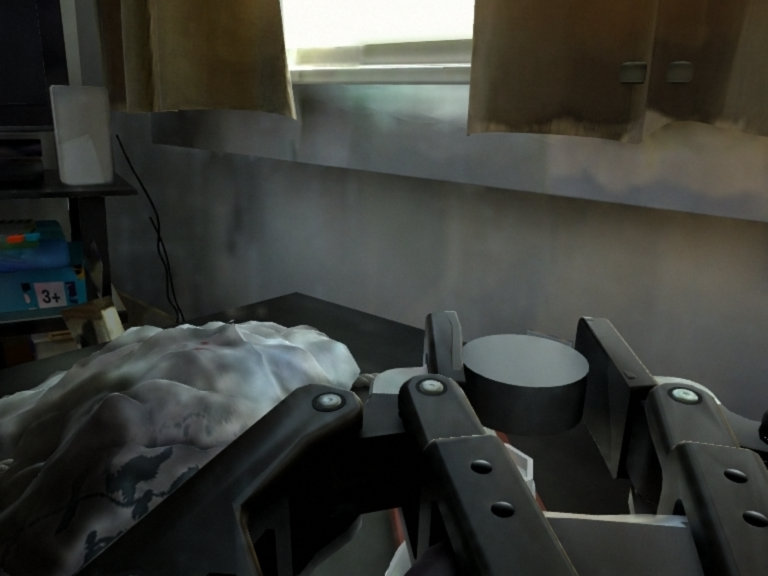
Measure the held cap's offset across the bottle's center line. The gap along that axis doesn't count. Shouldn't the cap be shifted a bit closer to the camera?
No

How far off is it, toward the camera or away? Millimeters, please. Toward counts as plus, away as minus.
+6.6 mm

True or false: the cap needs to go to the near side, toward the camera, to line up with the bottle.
False

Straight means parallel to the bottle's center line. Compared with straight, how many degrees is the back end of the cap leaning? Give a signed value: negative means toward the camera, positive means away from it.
-3°

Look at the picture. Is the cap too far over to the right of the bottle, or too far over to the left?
right

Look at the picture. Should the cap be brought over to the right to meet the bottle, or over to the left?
left

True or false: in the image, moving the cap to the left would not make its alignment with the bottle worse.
True
